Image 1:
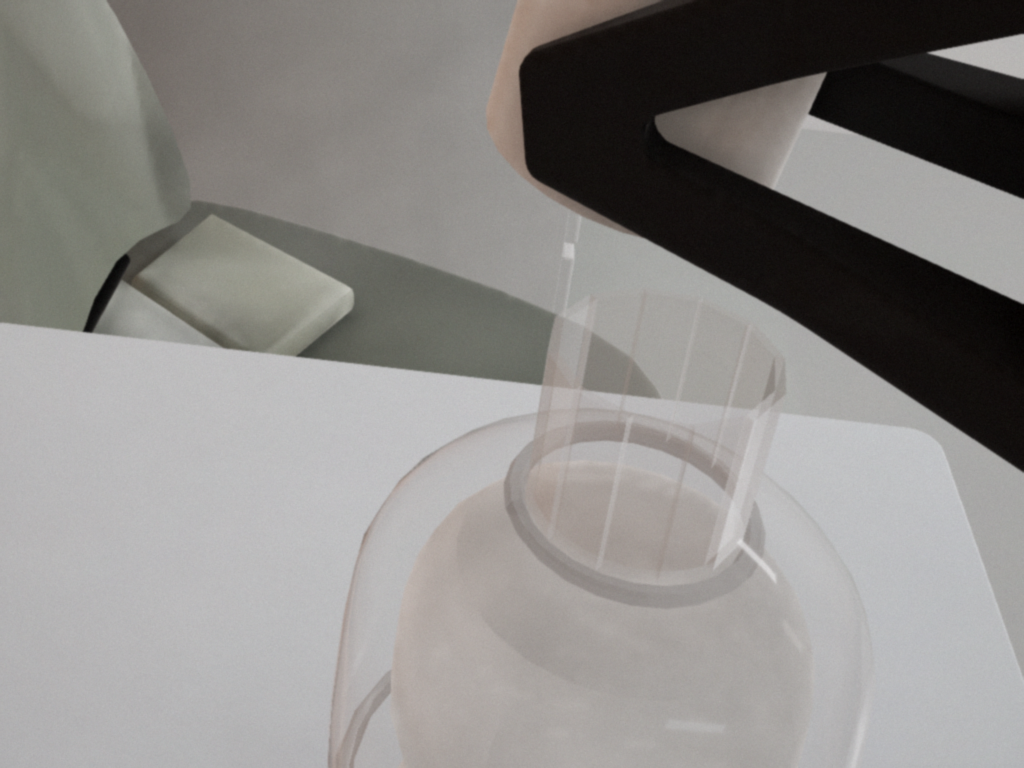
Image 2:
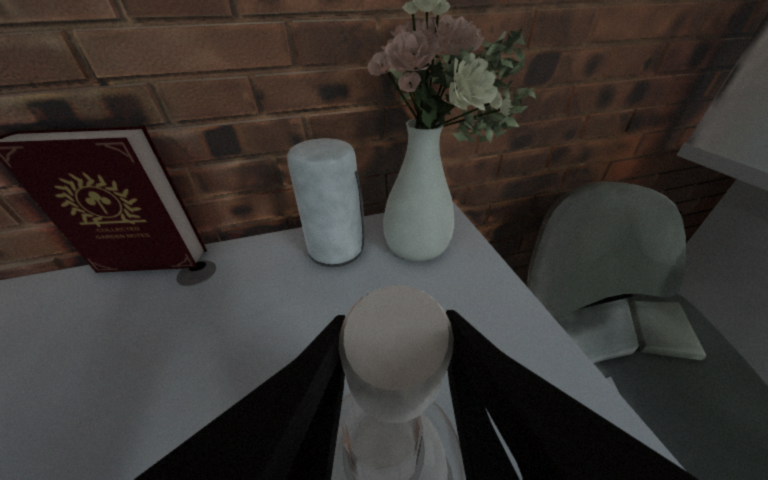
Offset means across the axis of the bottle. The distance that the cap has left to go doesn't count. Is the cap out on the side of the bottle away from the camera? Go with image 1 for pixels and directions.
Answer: Yes

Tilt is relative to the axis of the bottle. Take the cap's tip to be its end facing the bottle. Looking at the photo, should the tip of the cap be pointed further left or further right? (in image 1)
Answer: It should be pointed further right.

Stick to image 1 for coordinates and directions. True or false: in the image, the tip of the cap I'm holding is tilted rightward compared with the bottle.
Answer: False

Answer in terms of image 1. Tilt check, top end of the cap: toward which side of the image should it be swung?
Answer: Left

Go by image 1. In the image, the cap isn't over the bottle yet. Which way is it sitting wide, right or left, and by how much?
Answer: Left, 10.6 mm

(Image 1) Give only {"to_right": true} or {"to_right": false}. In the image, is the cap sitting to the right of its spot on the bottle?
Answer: {"to_right": false}
